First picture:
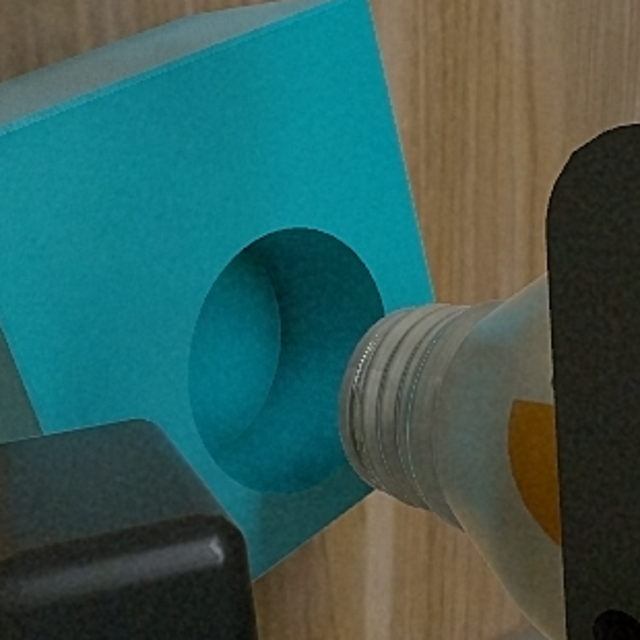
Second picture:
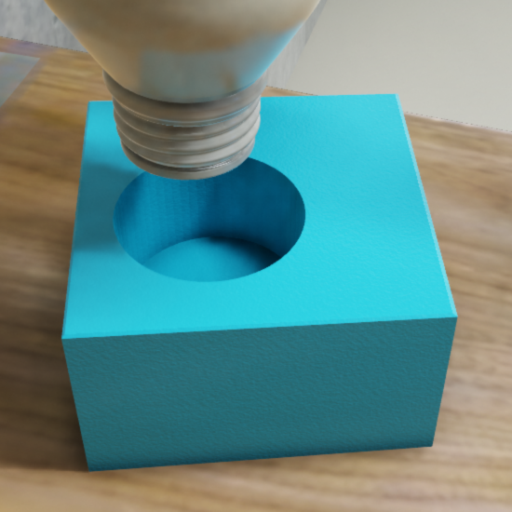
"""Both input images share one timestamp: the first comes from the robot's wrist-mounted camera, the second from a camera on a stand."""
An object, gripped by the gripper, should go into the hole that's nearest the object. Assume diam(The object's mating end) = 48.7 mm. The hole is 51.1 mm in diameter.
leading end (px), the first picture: (405, 400)
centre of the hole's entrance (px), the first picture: (296, 363)
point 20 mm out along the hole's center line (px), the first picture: (371, 376)
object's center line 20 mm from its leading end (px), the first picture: (493, 417)
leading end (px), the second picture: (188, 139)
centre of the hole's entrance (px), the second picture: (210, 212)
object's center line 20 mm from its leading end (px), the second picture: (186, 71)
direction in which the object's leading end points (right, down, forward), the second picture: [-0.08, 0.76, 0.65]
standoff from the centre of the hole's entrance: 26.0 mm
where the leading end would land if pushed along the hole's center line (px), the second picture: (193, 216)
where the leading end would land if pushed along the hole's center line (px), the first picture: (306, 381)
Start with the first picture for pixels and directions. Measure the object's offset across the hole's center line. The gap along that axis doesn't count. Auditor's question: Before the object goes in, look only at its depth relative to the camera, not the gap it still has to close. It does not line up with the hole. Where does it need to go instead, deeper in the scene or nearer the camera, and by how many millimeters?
Nearer the camera, 3.5 mm
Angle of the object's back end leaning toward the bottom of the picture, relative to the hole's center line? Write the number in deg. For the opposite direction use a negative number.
0
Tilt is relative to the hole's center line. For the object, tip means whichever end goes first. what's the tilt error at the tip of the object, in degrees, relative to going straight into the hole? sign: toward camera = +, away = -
-2°
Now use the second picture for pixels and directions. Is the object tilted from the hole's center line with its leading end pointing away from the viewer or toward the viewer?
toward
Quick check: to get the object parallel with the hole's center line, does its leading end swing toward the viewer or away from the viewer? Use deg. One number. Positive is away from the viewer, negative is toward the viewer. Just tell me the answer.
2
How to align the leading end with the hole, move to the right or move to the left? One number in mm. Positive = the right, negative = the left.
4.5
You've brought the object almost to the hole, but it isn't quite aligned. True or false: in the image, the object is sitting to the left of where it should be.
True
